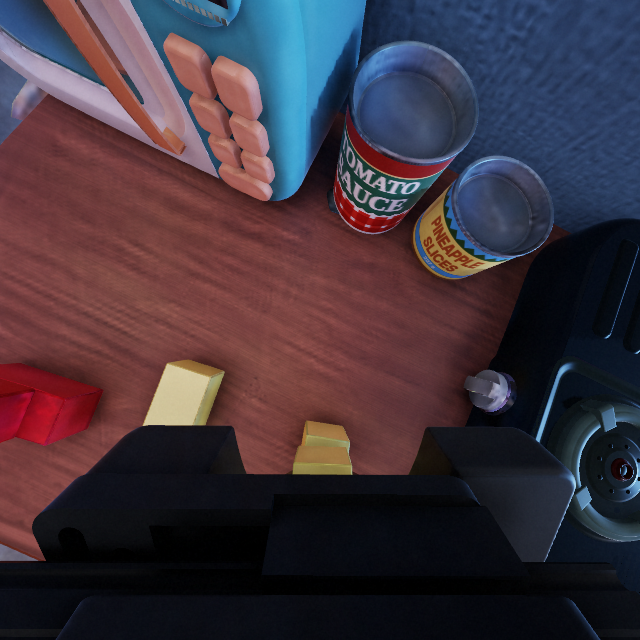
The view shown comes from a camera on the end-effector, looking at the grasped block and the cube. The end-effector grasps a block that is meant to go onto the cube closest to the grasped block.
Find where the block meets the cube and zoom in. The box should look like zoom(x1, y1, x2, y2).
zoom(260, 410, 370, 520)
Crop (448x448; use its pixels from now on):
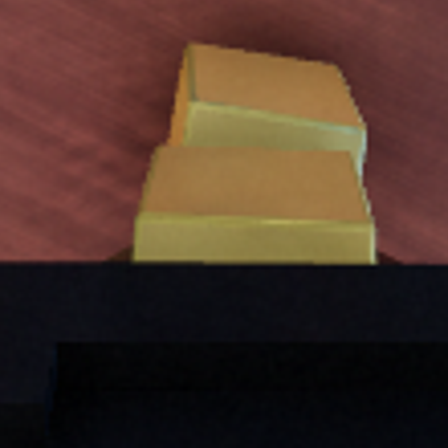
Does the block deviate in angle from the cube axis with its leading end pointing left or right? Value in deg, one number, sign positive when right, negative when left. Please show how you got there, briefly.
Leading end at x=250, y=250
10 mm back along its center line: x=251, y=279
If it were straight, that would be at x=256, y=287
The difference has a component of 3.7 px left
At about 7.21 px/mm, that's 3.7 / 7.21 = 0.5 mm
Its rear end leans asin(0.5 / 10) = 3° that way, so its leading end points right
So: 3
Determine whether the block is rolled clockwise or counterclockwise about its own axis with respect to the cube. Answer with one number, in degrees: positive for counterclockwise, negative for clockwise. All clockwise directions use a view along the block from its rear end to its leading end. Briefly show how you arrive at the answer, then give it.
Across its leading end, its midline runs from x=147, y=246 to x=353, y=253
Matched to the cube, that would run from x=149, y=231 to x=352, y=269
So it's rolled about 8° counterclockwise
So: 8
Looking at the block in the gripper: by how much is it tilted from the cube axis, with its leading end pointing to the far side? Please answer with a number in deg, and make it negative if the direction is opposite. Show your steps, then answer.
Leading end at x=250, y=250
10 mm back along its center line: x=251, y=279
If it were straight, that would be at x=256, y=287
The difference has a component of 9.2 px to the near side
At about 7.45 px/mm, that's 9.2 / 7.45 = 1.2 mm
Its rear end leans asin(1.2 / 10) = 7° that way, so its leading end points to the far side
So: 7
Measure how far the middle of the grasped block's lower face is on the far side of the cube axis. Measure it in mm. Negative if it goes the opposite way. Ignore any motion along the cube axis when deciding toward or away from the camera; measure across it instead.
2.3
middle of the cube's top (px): x=263, y=212
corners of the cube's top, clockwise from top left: x=187, y=99, x=370, y=127, x=339, y=325, x=153, y=299
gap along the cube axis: 5.4 mm
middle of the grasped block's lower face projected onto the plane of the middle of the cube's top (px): x=247, y=231
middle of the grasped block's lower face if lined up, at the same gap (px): x=266, y=229
